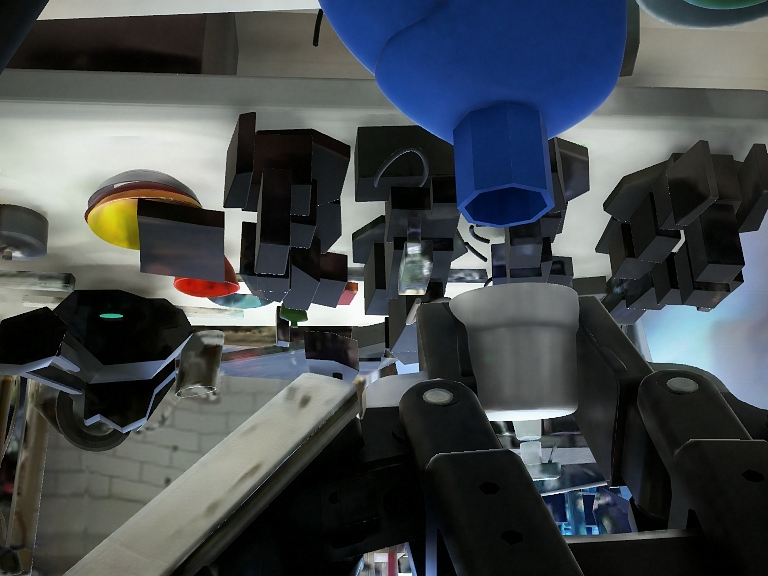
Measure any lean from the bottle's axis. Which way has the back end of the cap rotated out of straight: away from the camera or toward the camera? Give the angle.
Away from the camera, 7°
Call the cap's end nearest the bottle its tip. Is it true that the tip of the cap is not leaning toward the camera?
No
